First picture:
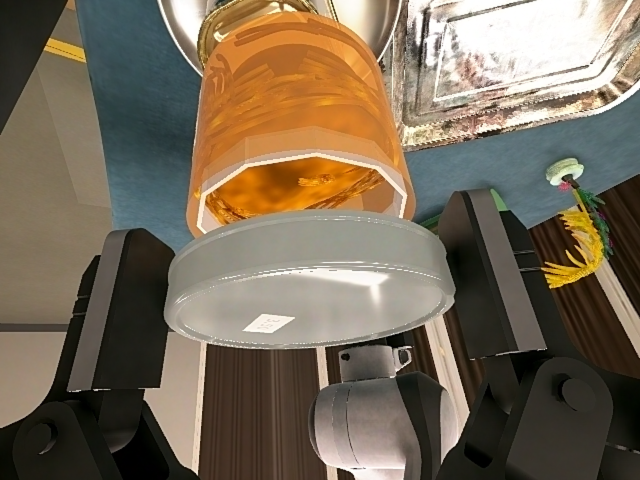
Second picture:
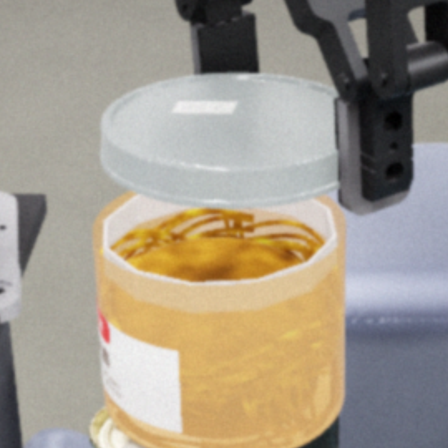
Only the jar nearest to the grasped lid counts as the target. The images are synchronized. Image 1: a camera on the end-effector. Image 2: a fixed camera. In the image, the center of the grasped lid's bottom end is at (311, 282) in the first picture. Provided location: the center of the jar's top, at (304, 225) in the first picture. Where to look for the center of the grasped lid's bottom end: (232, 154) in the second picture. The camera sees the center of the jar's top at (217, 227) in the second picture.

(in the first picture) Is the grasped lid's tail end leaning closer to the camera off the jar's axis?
yes

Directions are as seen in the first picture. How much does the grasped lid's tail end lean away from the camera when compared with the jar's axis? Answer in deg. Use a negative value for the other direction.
-2

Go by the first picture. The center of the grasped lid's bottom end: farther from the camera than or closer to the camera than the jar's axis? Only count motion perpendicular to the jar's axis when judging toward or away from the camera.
closer

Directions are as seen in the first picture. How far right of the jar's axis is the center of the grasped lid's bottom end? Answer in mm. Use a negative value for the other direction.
0.7

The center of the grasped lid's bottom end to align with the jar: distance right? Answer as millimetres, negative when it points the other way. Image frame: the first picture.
-0.7

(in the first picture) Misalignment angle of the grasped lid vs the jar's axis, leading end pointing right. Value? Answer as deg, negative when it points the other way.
1

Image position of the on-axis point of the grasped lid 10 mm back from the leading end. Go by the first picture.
(313, 312)

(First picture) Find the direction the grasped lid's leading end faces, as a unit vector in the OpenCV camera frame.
[-0.08, -0.87, 0.49]

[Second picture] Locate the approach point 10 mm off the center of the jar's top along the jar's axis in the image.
(217, 200)

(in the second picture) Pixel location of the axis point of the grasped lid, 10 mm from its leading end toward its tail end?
(233, 125)

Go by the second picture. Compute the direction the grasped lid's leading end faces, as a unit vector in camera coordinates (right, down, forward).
[0.04, 0.89, 0.46]

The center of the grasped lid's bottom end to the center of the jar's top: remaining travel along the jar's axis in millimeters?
25.3 mm

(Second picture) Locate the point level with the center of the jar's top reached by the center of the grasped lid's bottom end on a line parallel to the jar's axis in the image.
(234, 224)

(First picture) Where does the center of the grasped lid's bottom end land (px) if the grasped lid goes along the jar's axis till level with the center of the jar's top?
(305, 217)
